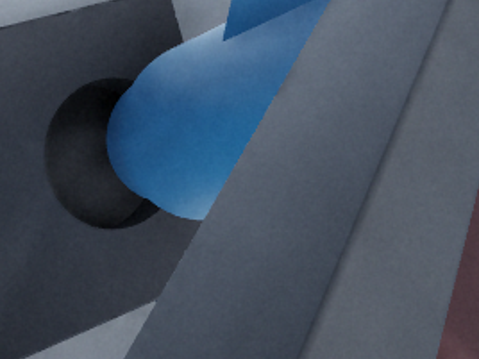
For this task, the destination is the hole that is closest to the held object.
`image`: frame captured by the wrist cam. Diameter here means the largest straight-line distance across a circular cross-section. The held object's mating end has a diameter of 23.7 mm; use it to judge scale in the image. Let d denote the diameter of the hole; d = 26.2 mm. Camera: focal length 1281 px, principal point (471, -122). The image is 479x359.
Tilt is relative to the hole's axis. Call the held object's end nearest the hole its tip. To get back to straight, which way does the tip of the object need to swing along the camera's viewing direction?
Toward the camera
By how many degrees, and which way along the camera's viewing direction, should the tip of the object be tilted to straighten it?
12.0° toward the camera
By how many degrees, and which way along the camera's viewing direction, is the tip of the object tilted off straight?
12.0° away from the camera
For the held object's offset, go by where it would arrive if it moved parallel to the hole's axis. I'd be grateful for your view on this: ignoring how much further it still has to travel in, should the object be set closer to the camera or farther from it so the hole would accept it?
closer
